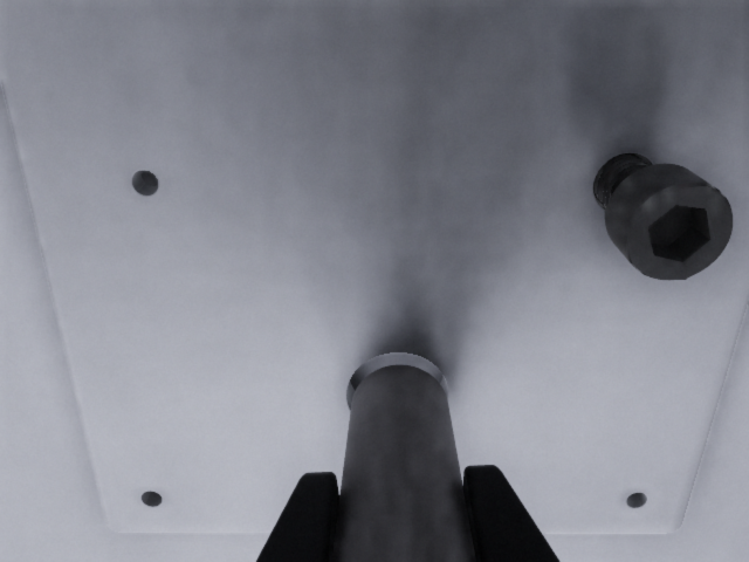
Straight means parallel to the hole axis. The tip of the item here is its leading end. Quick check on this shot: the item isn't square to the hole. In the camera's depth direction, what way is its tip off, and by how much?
Away from the camera, 9.9°
